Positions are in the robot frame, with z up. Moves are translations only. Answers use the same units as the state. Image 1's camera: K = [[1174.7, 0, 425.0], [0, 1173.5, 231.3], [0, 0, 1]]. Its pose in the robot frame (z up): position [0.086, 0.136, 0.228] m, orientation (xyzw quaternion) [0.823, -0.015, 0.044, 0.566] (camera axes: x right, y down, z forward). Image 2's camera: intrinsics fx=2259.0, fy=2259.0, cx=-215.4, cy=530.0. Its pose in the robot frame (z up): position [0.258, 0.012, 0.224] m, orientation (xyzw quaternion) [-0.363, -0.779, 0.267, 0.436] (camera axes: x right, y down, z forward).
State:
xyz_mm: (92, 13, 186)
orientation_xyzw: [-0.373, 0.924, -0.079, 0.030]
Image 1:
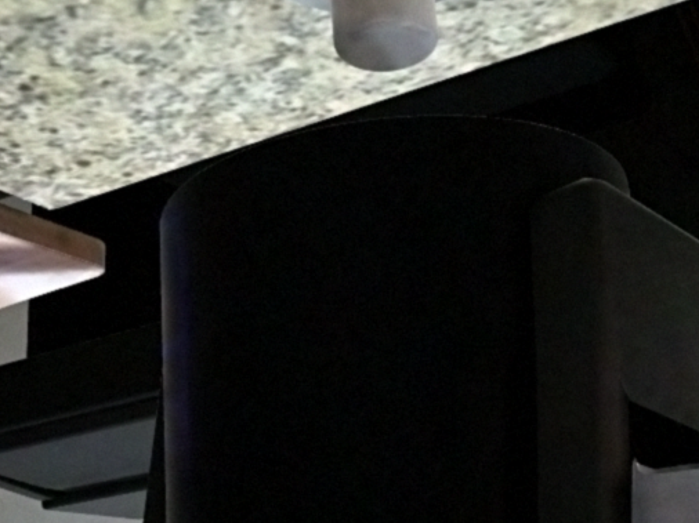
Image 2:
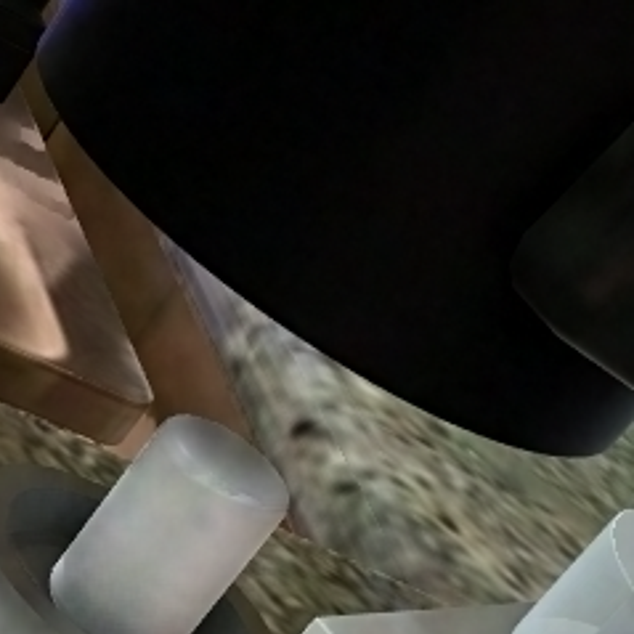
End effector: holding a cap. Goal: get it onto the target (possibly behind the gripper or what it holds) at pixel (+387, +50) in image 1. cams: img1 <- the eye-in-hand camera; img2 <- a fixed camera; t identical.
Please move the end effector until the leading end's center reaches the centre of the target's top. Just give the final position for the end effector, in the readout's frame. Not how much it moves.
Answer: (92, 18, 167)
